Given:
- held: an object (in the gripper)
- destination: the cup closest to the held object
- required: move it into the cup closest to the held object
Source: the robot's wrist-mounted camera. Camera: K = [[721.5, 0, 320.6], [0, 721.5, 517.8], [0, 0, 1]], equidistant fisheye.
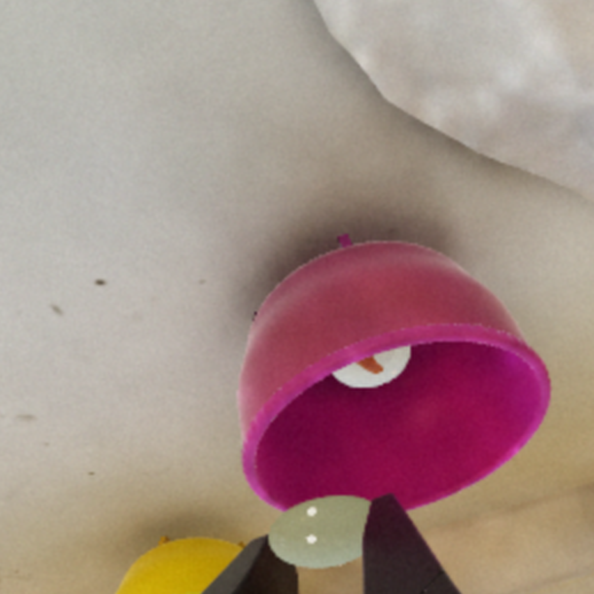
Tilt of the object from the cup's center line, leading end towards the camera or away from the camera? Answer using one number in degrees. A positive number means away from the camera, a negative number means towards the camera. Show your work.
If it were straight, the object would be seen about 64° from end-on
It's seen about 65° from end-on
Its back end leans 65 - 64 = 1° away from the camera, so its leading end points towards the camera
=> -1
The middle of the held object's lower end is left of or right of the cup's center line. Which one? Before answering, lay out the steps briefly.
Leading end at (324, 516), cup at (403, 443)
Gap along the axis ≈ 11.1 mm
Pushed straight in, it lands at (310, 462)
Its miss has a component of 94.9 px left
Scale that way ≈ 5.52 px/mm
Offset = 94.9 / 5.52 = 17.2 mm
=> Left
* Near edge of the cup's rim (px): (386, 352)
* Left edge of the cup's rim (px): (260, 485)
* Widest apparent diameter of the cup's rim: 297 px
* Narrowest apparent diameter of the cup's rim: 154 px
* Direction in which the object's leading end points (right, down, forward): [-0.17, -0.89, 0.41]
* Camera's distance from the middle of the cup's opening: 13.2 cm
